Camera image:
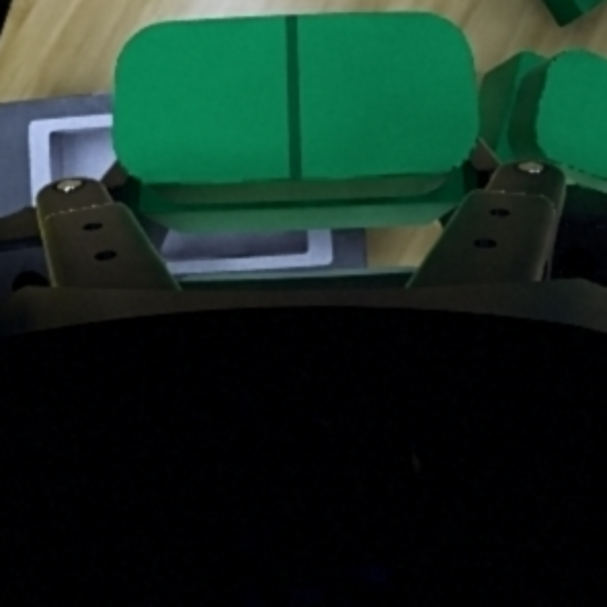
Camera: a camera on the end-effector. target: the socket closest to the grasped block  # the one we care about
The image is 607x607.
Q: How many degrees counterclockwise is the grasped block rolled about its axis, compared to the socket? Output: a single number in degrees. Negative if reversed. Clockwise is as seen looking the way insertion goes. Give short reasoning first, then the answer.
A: Across its leading end, its midline runs from [176, 171] to [429, 162]
Matched to the socket, that would run from [176, 175] to [429, 157]
So it's rolled about 2° clockwise
So: -2
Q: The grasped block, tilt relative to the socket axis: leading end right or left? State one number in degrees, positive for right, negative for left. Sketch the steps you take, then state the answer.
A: Leading end at [302, 166]
50 mm back along its center line: [295, 108]
If it were straight, that would be at [301, 158]
The difference has a component of 6.4 px left
At about 5.87 px/mm, that's 6.4 / 5.87 = 1.1 mm
Its back end leans asin(1.1 / 50) = 1° that way, so its leading end points right
So: 1
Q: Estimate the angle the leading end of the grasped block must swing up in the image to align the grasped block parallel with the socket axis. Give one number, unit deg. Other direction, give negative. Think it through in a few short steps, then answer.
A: Leading end at [302, 166]
50 mm back along its center line: [295, 108]
If it were straight, that would be at [301, 158]
The difference has a component of 50.3 px up in the image
At about 5.86 px/mm, that's 50.3 / 5.86 = 8.6 mm
Its back end leans asin(8.6 / 50) = 10° that way, so its leading end points down in the image
So: 10
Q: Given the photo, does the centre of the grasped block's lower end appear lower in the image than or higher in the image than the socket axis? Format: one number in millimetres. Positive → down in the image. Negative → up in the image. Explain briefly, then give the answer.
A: Leading end at [302, 166], socket at [173, 191]
Gap along the axis ≈ 6.4 mm
Pushed straight in, it lands at [302, 167]
Its miss has a component of 24.5 px up in the image
Scale that way ≈ 3.9 px/mm
Offset = 24.5 / 3.9 = 6.3 mm
So: -6.3
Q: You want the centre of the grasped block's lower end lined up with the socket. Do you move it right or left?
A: Left
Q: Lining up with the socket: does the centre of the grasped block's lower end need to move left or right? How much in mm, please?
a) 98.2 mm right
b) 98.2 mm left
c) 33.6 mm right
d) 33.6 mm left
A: d
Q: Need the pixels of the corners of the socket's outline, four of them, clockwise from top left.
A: [48, 131], [299, 111], [309, 253], [56, 266]
